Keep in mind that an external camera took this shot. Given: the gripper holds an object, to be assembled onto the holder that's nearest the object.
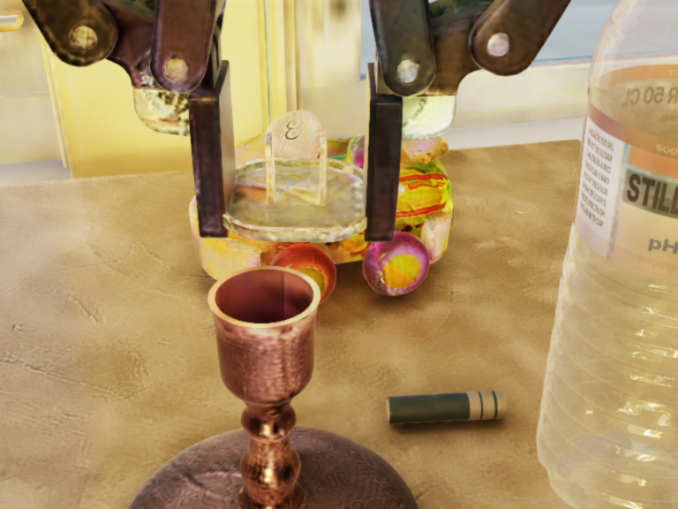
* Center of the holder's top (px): [264, 295]
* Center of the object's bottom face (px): [297, 203]
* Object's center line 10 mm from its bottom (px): [296, 168]
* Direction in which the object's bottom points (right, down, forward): [-0.01, 0.82, 0.58]
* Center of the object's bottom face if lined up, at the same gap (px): [260, 199]
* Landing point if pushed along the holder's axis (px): [298, 299]
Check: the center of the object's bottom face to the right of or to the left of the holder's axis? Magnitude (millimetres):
9 mm right
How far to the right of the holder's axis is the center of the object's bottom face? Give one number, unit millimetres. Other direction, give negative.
9
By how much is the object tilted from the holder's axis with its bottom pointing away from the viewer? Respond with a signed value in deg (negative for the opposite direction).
4.7
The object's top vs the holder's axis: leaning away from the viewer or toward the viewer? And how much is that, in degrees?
4.7° toward
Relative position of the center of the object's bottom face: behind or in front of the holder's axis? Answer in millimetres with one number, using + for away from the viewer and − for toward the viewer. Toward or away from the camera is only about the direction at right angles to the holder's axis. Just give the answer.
-3
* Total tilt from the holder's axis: 4.7°
